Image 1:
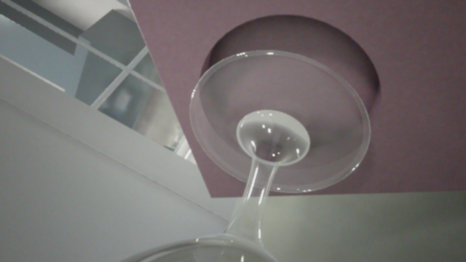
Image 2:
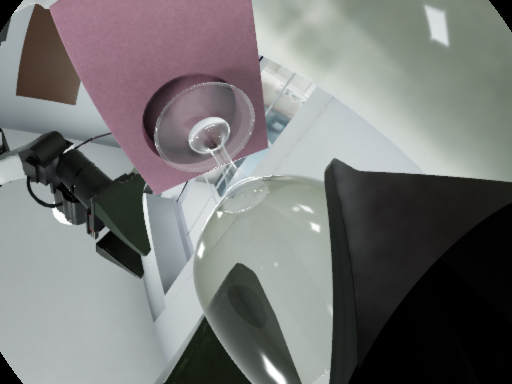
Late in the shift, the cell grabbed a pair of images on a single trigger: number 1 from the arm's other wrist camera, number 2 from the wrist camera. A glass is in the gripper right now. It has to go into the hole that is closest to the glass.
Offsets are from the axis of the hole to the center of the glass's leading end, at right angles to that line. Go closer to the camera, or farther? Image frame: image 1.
Closer.
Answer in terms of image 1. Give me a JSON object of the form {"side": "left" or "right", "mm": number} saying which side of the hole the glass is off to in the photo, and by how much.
{"side": "left", "mm": 1.0}
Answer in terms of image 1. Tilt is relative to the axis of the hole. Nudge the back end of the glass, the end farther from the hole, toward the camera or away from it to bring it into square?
Toward the camera
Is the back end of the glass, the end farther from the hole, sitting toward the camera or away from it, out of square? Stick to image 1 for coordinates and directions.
Away from it
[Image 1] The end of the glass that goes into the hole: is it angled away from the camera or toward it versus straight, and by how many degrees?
Toward the camera, 4°
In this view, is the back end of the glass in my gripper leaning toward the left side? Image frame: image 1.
Yes
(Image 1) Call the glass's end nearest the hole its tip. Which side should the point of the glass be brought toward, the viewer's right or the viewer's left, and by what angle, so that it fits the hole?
The viewer's left, 2°
